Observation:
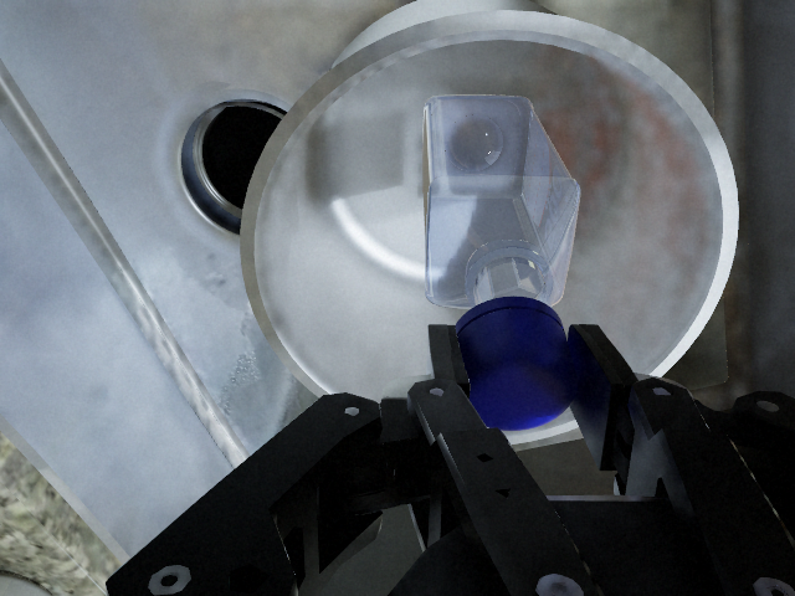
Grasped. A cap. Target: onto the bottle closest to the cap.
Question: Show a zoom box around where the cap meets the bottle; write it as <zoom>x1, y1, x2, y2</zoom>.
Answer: <zoom>320, 120, 610, 410</zoom>
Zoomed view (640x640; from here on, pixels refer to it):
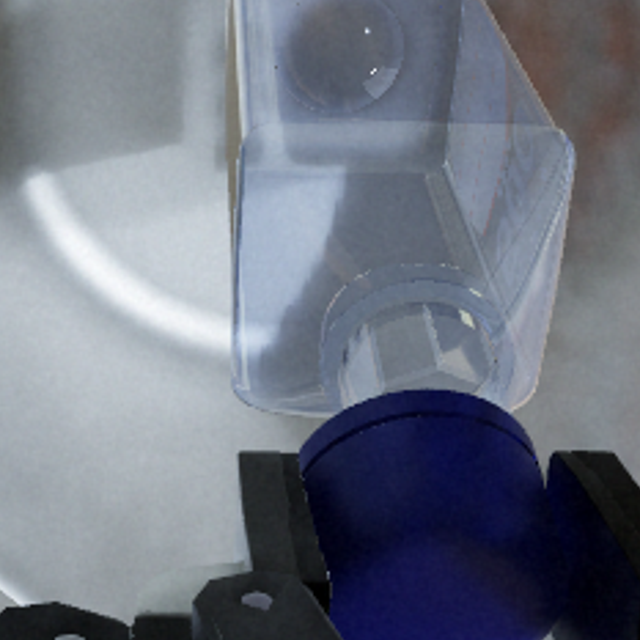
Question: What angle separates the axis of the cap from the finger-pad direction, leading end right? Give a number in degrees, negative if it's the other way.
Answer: 0
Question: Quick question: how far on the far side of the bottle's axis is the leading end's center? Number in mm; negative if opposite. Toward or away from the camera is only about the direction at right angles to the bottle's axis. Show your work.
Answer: Leading end at (411,482), bottle at (433,436)
Gap along the axis ≈ 32.1 mm
Pushed straight on, it lands at (383,352)
Its miss has a component of 92.7 px toward the camera
Scale that way ≈ 5.55 px/mm
Offset = 92.7 / 5.55 = 16.7 mm
Final answer: -16.7
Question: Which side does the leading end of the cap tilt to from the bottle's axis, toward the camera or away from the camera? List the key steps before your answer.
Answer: If it were straight, the cap would be seen about 37° from end-on
It's seen about 46° from end-on
Its tail end leans 46 - 37 = 9° away from the camera, so its leading end points toward the camera
Final answer: toward
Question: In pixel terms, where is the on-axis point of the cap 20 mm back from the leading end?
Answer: (436,603)
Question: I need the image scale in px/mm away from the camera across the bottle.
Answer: 5.3
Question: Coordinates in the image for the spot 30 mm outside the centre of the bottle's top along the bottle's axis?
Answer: (465,562)
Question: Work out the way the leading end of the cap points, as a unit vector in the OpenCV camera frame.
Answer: [-0.01, -0.66, 0.76]
